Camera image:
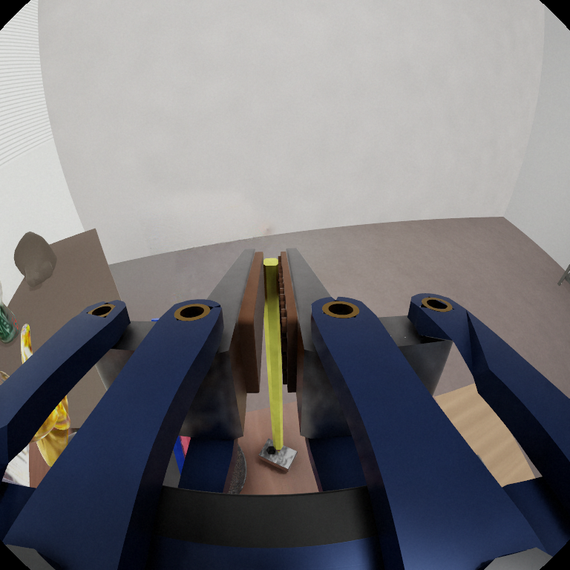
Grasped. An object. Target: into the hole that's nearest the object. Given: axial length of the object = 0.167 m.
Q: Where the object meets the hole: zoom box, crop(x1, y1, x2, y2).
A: crop(220, 380, 320, 480)
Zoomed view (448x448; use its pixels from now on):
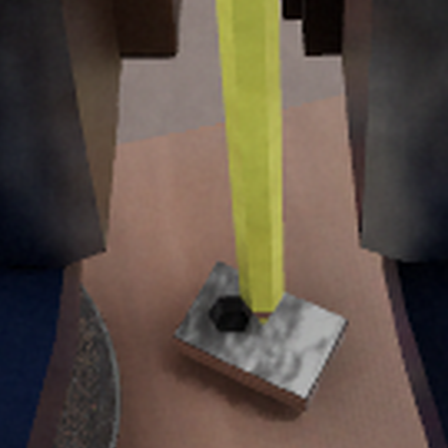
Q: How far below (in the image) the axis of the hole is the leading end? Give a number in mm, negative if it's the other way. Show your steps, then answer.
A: Leading end at [263, 320], hole at [230, 314]
Gap along the axis ≈ 4.6 mm
Pushed straight in, it lands at [263, 325]
Its miss has a component of 10.5 px toward the bottom of the picture
Scale that way ≈ 4.96 px/mm
Offset = 10.5 / 4.96 = 2.1 mm
Answer: +2.1
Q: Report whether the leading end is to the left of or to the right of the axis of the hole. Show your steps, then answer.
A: Leading end at [263, 320], hole at [230, 314]
Gap along the axis ≈ 4.6 mm
Pushed straight in, it lands at [263, 325]
Its miss has a component of 33.7 px to the right
Scale that way ≈ 5.4 px/mm
Offset = 33.7 / 5.4 = 6.2 mm
Answer: Right
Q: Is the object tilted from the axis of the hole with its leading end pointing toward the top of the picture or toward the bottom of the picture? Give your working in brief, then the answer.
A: Leading end at [263, 320]
50 mm back along its center line: [256, 194]
If it were straight, that would be at [255, 257]
The difference has a component of 65.5 px toward the top of the picture
At about 6.25 px/mm, that's 65.5 / 6.25 = 10.5 mm
Its rear end leans asin(10.5 / 50) = 12° that way, so its leading end points toward the bottom of the picture
Answer: Down
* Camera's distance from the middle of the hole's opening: 23.3 cm
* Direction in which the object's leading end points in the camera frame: [0.00, 0.86, 0.51]
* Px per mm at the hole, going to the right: 5.4
